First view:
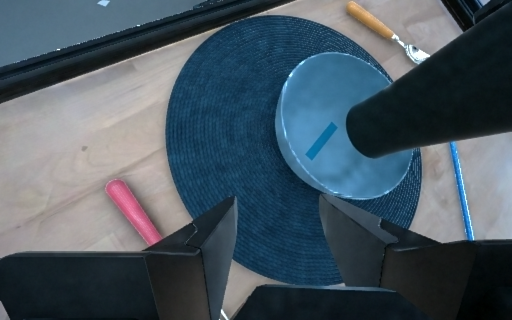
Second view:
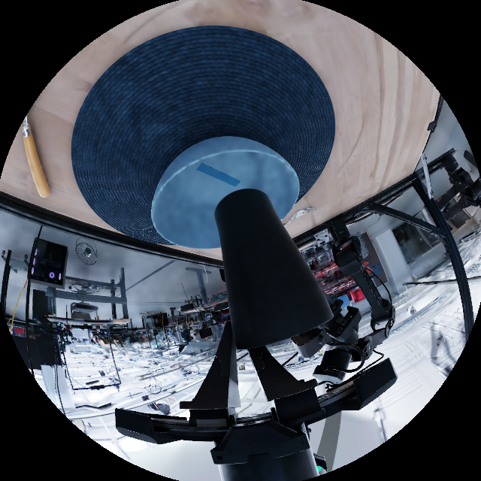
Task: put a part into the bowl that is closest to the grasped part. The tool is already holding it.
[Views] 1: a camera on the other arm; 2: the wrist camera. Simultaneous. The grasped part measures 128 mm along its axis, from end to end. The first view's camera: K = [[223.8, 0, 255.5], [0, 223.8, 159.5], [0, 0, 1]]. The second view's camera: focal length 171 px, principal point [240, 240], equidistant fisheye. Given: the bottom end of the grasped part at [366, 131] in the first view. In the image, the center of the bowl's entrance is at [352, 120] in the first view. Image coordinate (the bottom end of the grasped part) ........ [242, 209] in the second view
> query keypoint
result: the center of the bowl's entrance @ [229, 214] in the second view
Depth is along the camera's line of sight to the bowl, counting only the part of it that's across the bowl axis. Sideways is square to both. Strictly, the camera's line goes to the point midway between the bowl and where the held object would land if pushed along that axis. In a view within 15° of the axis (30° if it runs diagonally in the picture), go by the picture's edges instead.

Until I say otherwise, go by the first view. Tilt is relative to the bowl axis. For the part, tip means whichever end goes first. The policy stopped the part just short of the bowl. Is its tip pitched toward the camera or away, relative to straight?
Its tip is pitched toward the camera.
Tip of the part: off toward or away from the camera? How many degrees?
Toward, 7°
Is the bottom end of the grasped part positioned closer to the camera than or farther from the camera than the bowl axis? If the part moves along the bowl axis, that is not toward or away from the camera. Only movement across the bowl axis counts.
farther
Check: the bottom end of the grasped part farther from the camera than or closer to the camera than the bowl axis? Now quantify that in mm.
farther, 4.1 mm
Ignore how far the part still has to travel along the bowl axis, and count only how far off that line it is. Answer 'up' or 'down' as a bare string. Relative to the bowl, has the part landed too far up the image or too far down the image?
down
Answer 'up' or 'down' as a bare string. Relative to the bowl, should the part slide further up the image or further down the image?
up
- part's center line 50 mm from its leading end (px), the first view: [413, 111]
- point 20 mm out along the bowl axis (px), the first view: [366, 113]
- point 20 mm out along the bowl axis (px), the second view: [234, 229]
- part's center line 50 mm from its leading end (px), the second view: [256, 249]
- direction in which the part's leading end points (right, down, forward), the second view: [-0.25, -0.81, 0.52]
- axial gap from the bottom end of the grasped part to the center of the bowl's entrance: 4.6 mm
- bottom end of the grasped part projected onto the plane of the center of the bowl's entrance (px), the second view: [241, 206]
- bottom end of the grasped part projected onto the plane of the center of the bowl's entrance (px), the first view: [363, 132]
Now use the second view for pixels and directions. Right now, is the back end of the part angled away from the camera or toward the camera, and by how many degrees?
Toward the camera, 7 degrees
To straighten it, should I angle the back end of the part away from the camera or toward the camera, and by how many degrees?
Away from the camera, 7 degrees
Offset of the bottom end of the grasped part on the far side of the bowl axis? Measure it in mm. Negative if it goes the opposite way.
-8.6
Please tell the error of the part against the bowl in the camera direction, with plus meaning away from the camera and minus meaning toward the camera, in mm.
-8.6 mm
